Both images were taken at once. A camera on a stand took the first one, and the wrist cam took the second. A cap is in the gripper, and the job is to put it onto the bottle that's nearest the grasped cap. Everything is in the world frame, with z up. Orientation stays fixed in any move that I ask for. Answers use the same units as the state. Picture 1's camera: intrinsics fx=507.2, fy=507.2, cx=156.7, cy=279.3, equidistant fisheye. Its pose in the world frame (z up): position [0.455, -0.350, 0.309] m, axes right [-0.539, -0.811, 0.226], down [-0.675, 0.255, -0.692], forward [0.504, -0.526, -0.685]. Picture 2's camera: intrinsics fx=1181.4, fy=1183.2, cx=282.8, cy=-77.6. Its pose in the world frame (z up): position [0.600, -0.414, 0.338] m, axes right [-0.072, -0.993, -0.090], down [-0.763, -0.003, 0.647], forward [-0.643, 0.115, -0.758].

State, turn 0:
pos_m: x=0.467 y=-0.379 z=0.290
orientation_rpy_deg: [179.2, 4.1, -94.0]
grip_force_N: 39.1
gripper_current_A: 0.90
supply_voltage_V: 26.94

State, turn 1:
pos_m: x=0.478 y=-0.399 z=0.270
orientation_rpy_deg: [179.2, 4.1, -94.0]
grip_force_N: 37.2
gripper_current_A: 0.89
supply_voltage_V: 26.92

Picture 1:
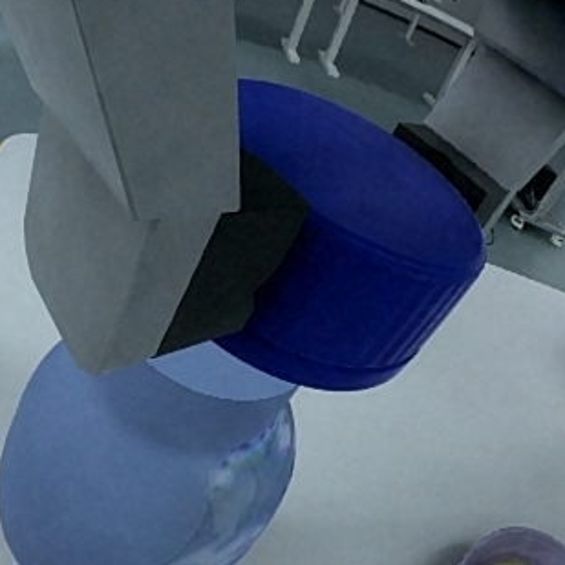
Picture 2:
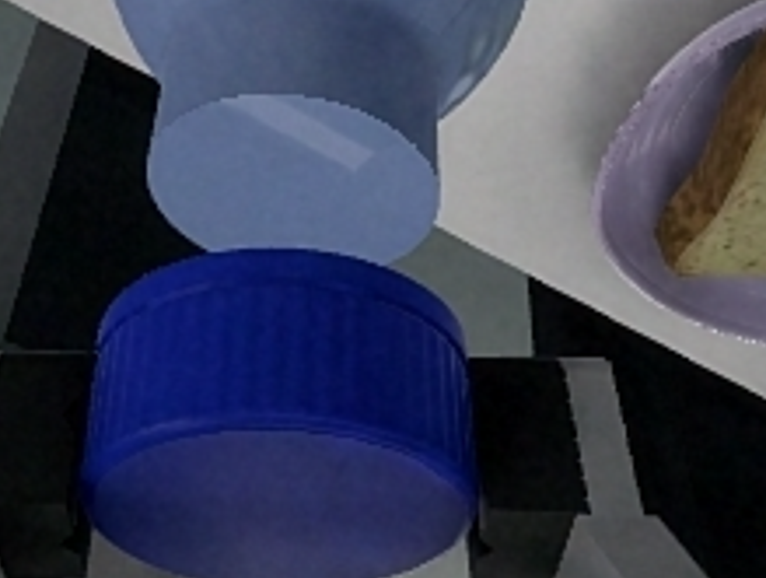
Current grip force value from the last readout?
37.2 N

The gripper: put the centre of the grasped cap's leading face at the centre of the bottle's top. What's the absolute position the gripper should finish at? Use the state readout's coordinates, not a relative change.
x=0.485 y=-0.399 z=0.254

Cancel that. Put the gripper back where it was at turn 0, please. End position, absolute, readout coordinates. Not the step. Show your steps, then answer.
Now at x=0.478 y=-0.399 z=0.270
Move by x=-0.011 y=0.020 z=0.020
x: 0.478 - 0.011 = 0.467
y: -0.399 + 0.020 = -0.379
z: 0.270 + 0.020 = 0.290
Final answer: x=0.467 y=-0.379 z=0.290
